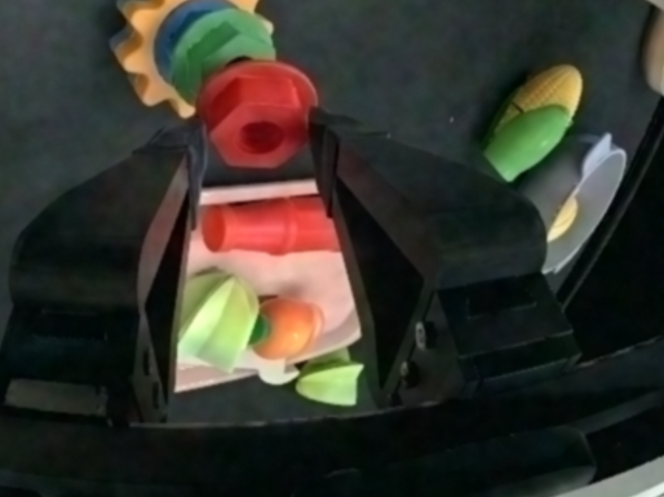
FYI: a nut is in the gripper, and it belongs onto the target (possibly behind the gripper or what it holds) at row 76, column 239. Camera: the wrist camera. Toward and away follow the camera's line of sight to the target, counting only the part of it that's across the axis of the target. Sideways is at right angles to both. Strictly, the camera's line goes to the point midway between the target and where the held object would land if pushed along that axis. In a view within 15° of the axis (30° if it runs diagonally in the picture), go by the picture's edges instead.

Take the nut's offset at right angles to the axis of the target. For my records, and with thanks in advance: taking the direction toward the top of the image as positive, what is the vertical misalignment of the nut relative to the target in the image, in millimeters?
-2.9 mm
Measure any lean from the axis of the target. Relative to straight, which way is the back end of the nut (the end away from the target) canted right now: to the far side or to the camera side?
Camera side
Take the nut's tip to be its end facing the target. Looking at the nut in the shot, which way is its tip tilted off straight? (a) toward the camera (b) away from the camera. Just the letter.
b
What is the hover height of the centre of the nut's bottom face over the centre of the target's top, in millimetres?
9.7 mm
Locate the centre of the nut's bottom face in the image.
[256, 106]
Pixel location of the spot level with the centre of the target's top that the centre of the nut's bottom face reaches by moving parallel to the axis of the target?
[240, 91]
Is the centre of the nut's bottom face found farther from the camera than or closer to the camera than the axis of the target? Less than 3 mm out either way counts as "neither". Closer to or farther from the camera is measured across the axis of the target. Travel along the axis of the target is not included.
farther
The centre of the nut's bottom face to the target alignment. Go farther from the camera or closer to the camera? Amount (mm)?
closer, 3.9 mm
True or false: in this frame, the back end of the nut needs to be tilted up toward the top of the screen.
True
